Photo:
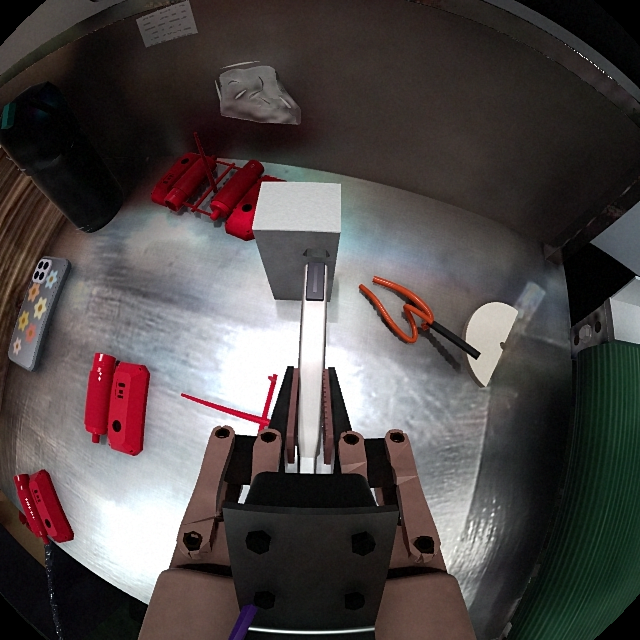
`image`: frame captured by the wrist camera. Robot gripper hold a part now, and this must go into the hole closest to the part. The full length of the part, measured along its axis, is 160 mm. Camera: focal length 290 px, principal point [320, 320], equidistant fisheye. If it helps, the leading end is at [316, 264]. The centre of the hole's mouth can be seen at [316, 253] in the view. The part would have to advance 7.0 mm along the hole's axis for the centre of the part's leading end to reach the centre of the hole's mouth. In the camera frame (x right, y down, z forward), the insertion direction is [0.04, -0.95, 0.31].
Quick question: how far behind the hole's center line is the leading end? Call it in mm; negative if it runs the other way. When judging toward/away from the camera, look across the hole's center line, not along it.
3.9
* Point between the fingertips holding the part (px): [310, 383]
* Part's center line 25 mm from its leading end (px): [314, 297]
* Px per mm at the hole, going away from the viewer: 0.7
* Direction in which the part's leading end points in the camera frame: [0.04, -0.95, 0.31]
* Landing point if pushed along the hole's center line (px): [316, 255]
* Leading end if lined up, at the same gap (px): [315, 261]
